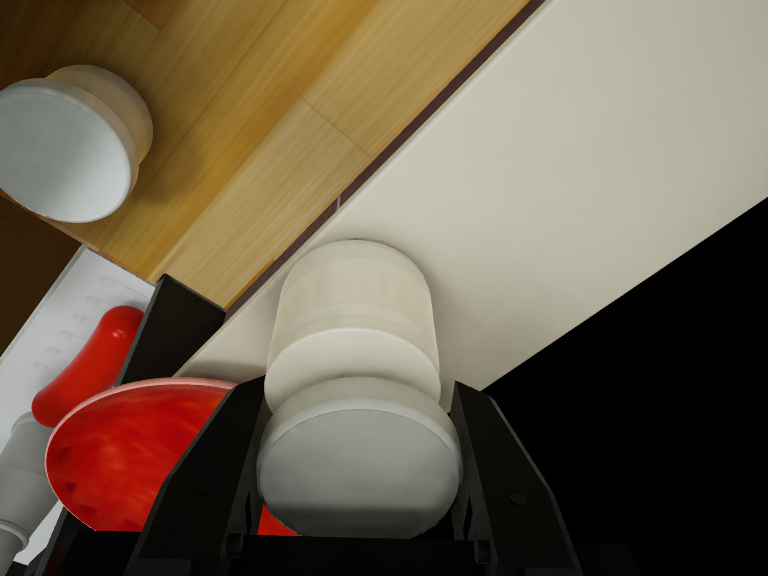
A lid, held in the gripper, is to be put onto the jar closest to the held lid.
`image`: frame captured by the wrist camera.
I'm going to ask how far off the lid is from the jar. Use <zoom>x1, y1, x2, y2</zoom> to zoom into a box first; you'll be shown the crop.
<zoom>240, 190, 610, 560</zoom>
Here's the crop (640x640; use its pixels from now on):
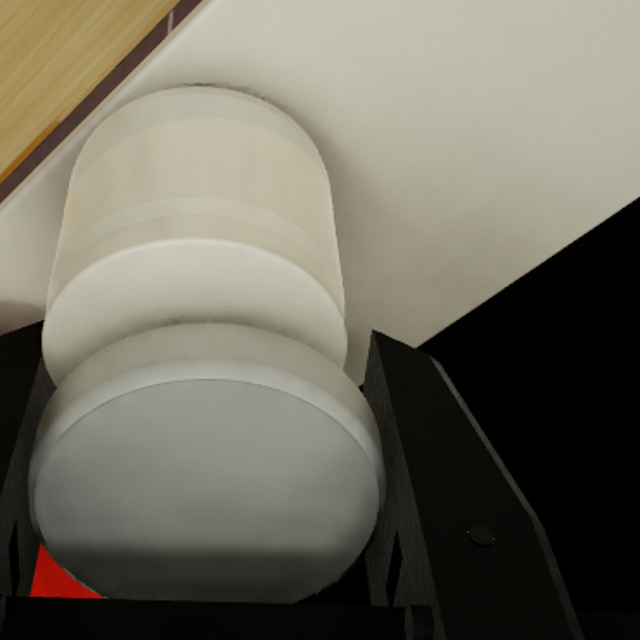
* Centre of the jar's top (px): (195, 355)
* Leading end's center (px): (208, 456)
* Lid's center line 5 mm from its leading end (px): (208, 485)
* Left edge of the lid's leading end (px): (36, 453)
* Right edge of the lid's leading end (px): (379, 459)
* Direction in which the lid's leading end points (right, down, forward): [-0.02, -0.49, 0.87]
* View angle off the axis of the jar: 48°
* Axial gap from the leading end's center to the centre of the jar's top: 6.0 mm
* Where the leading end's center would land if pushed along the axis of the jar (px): (209, 419)

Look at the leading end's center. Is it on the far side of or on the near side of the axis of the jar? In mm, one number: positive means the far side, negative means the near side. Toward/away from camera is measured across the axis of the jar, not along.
12.7

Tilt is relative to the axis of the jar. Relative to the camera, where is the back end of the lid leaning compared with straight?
Toward the camera

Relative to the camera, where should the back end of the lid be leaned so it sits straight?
Away from the camera
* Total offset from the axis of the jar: 12.9 mm
